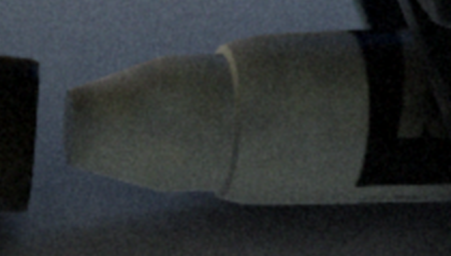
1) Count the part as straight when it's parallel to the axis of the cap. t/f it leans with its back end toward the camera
false

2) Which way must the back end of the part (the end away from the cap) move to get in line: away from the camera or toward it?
Toward it

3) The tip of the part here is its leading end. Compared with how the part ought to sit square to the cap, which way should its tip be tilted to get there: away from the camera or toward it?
Away from the camera

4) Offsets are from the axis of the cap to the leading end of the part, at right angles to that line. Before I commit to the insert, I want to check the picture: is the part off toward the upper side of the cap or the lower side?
It's off toward the upper side in the picture.

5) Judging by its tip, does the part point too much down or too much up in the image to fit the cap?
down

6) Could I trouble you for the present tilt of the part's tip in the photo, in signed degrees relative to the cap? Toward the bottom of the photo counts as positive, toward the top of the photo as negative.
+4°
